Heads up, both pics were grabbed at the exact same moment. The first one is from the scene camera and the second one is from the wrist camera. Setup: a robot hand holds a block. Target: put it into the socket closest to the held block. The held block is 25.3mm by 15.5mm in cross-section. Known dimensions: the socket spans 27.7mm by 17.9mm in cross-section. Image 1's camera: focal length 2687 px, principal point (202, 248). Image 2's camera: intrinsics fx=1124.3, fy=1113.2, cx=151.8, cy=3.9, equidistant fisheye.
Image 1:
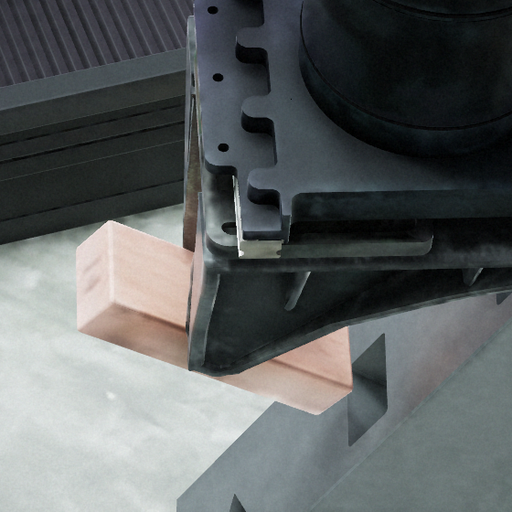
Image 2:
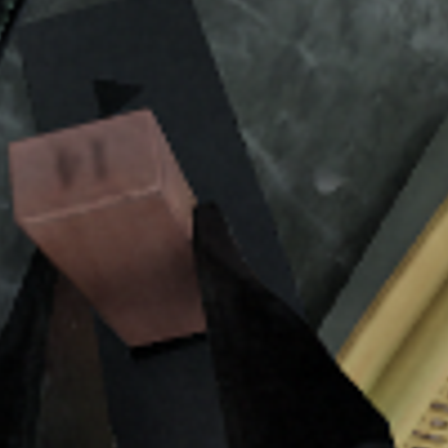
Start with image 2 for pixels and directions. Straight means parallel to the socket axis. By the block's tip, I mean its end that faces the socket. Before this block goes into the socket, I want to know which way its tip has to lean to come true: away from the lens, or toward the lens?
Toward the lens

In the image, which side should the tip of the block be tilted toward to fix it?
Left

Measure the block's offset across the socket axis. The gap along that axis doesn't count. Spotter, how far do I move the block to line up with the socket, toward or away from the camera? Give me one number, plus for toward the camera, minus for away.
-3.7 mm

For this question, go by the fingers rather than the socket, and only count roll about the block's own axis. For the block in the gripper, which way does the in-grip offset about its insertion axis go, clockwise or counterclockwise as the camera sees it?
clockwise

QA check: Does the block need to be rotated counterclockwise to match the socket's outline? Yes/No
Yes
